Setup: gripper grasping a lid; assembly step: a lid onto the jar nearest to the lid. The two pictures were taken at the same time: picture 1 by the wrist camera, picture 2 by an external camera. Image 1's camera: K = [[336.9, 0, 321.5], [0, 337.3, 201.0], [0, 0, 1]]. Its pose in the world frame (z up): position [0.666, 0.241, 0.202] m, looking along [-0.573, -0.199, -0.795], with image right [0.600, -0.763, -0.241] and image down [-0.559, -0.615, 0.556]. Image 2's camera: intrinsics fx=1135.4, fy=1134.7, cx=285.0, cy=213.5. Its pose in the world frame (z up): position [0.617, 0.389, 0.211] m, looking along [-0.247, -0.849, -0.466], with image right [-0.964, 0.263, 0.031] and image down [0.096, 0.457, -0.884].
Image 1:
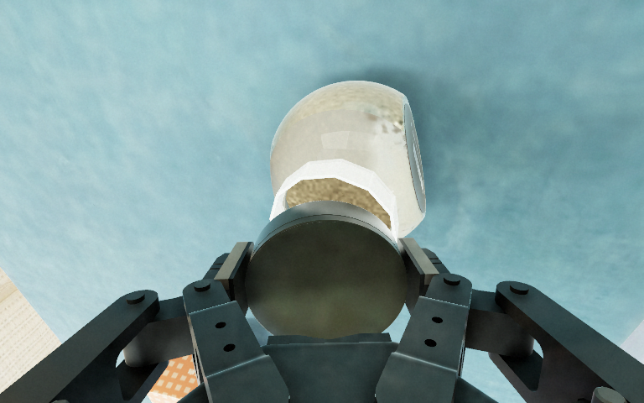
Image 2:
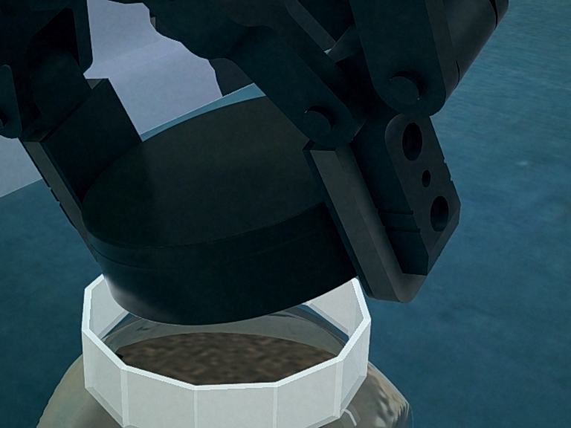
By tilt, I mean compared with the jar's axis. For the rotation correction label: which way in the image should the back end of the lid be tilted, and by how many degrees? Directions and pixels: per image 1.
Left, 11.6°
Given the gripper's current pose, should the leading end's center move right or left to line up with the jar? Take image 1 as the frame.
Left
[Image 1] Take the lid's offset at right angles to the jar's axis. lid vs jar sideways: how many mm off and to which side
3 mm, right
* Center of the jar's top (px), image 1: (331, 230)
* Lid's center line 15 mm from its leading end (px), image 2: (239, 169)
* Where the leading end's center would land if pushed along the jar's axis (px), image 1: (331, 249)
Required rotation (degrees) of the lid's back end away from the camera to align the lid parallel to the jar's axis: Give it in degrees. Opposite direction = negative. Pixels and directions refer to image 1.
12.9
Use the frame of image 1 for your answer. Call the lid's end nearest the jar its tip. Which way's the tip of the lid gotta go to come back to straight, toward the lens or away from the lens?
Toward
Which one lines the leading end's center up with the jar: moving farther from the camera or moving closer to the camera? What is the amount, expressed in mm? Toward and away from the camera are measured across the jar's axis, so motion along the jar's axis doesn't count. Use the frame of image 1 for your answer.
Closer, 11 mm
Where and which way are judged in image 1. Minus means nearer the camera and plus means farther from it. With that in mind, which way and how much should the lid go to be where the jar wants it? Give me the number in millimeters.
-11 mm
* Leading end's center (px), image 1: (325, 266)
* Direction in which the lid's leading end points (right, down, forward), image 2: [0.27, 0.86, 0.44]
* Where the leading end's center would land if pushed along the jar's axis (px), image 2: (259, 280)
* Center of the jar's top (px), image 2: (225, 303)
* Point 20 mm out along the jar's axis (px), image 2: (226, 216)
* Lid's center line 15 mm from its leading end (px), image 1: (326, 289)
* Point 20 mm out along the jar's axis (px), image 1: (320, 261)
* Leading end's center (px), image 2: (260, 233)
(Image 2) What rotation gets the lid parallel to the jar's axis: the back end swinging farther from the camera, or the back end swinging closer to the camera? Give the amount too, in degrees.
Closer, 1.1°
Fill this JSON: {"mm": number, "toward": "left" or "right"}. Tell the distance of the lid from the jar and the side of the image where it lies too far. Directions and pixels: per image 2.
{"mm": 7, "toward": "right"}
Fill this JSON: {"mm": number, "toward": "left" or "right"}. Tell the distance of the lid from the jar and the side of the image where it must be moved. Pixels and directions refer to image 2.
{"mm": 7, "toward": "left"}
